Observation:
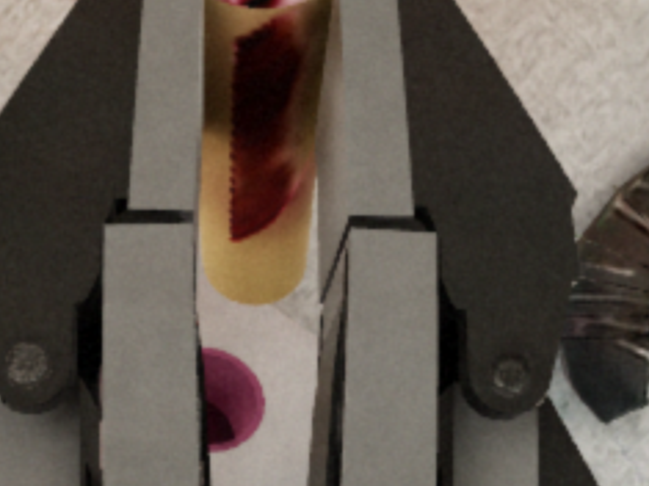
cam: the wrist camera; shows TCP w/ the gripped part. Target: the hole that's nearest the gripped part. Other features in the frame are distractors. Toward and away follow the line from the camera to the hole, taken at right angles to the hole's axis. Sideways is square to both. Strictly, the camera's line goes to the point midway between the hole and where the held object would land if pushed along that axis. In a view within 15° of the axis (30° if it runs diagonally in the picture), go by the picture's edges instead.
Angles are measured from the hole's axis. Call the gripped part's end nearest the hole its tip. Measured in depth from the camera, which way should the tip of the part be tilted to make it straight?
Toward the camera
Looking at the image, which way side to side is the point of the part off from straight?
Right
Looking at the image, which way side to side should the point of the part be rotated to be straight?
Left
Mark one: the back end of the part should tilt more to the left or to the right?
right
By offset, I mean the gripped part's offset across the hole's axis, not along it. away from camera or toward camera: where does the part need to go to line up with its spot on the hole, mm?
toward camera, 7.5 mm
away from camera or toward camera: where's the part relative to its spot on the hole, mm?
away from camera, 7.5 mm
